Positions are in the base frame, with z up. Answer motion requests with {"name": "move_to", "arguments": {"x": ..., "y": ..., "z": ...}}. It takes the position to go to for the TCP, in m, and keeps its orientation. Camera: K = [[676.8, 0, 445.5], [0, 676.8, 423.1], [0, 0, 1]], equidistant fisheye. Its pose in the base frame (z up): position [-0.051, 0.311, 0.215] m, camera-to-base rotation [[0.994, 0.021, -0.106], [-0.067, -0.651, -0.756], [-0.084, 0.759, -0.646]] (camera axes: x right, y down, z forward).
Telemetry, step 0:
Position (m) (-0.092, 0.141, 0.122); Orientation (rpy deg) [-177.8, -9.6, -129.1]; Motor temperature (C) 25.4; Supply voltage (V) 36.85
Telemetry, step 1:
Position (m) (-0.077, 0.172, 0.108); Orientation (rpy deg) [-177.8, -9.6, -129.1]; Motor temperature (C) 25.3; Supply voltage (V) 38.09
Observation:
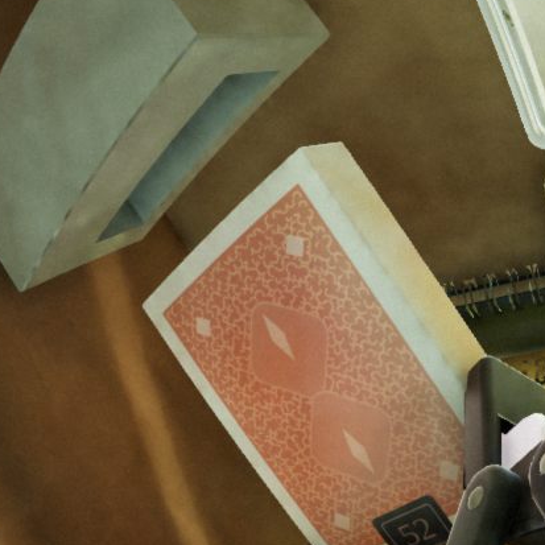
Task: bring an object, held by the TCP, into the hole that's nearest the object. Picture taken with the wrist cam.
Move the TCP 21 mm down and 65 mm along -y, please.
{"name": "move_to", "arguments": {"x": -0.077, "y": 0.107, "z": 0.087}}
